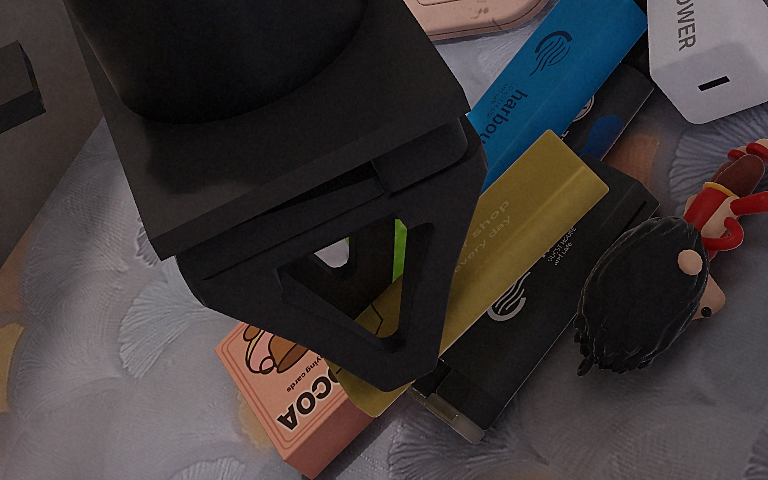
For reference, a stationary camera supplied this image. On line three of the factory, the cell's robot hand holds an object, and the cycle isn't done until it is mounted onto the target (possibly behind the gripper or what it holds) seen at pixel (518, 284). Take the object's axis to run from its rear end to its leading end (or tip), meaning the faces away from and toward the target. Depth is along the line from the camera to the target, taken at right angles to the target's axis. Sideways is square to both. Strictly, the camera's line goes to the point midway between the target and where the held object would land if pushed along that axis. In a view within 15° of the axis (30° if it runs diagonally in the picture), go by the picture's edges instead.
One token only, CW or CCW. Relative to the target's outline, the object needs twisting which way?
CCW

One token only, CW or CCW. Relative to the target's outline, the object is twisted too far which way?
CW

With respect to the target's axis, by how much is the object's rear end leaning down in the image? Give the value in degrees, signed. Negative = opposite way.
1

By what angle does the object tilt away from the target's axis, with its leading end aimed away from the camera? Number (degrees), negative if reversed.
-1

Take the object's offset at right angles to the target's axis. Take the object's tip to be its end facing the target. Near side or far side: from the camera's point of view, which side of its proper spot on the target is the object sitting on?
Near side
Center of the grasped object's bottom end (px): (475, 284)
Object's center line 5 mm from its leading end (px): (464, 275)
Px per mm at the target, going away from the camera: 2.8

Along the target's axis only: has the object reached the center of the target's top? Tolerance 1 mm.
No
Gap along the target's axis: 17.8 mm
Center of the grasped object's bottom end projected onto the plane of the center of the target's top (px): (512, 318)
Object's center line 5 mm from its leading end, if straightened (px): (464, 275)
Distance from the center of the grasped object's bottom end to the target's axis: 9.9 mm
